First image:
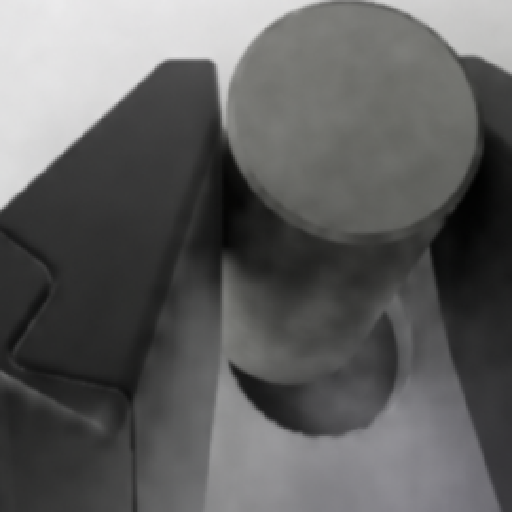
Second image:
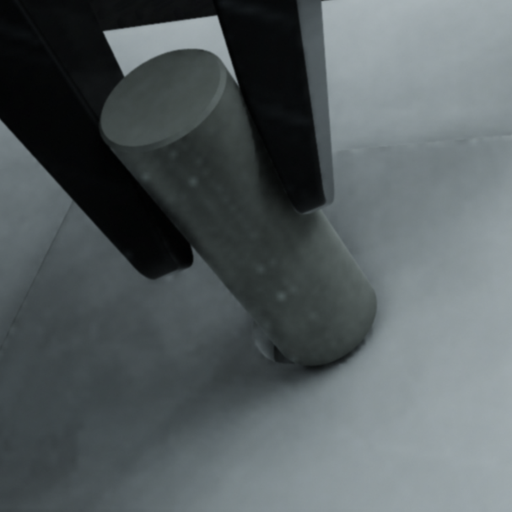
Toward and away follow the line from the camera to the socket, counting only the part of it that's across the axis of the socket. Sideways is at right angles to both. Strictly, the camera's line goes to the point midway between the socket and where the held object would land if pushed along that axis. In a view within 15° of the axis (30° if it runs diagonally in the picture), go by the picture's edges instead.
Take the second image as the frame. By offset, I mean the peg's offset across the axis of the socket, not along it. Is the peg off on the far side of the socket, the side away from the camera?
No
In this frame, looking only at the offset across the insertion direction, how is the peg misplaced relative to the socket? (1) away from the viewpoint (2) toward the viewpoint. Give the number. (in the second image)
2
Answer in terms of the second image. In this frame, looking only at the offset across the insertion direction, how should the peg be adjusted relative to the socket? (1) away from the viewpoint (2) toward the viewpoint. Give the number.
1
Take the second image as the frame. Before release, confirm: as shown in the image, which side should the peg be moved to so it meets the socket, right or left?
Left
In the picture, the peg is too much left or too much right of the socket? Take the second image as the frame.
Too much right
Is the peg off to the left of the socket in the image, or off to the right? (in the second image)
It's off to the right.
